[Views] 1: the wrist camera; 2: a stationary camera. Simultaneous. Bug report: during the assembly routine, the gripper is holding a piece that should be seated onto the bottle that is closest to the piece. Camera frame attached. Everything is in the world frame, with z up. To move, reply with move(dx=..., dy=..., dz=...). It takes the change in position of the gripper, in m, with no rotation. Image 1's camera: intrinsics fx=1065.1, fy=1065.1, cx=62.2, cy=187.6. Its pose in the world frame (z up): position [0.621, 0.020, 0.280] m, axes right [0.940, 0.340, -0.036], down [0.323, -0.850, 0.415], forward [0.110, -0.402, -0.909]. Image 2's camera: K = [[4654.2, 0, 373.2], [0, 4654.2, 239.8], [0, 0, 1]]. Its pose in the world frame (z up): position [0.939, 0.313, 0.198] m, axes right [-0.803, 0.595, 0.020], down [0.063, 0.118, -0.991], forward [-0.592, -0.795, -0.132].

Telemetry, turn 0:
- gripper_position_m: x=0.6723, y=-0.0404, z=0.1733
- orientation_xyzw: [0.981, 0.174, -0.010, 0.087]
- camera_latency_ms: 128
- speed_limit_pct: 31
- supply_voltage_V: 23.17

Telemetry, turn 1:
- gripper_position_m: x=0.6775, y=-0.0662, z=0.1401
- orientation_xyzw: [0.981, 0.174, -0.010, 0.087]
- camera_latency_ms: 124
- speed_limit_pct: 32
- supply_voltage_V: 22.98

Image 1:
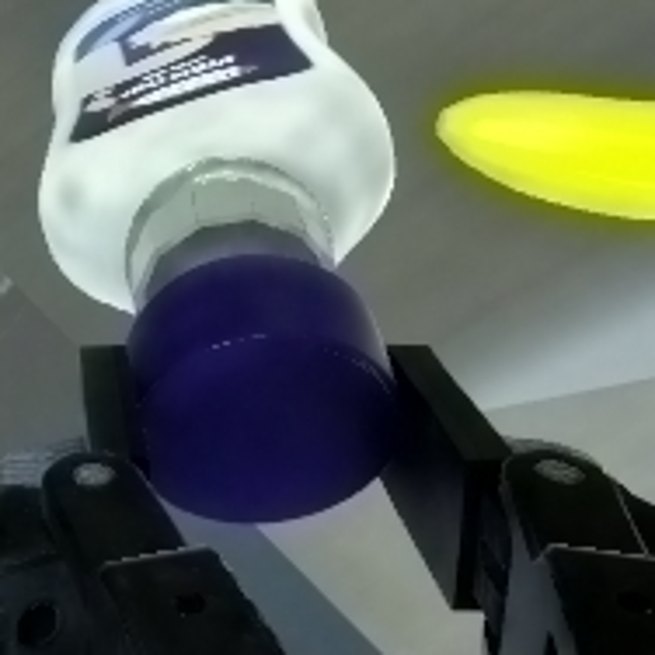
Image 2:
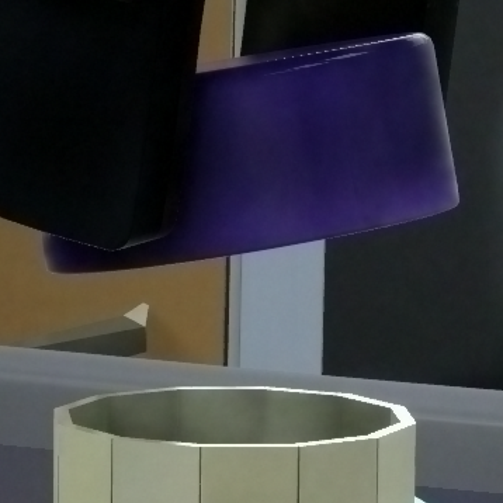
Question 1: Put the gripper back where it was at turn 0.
move(dx=-0.0052, dy=0.0258, dz=0.0332)
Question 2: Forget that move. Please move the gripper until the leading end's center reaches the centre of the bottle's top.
move(dx=0.0012, dy=-0.0016, dz=-0.0177)
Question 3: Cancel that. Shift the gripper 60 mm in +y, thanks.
move(dx=0.0000, dy=0.0600, dz=0.0000)
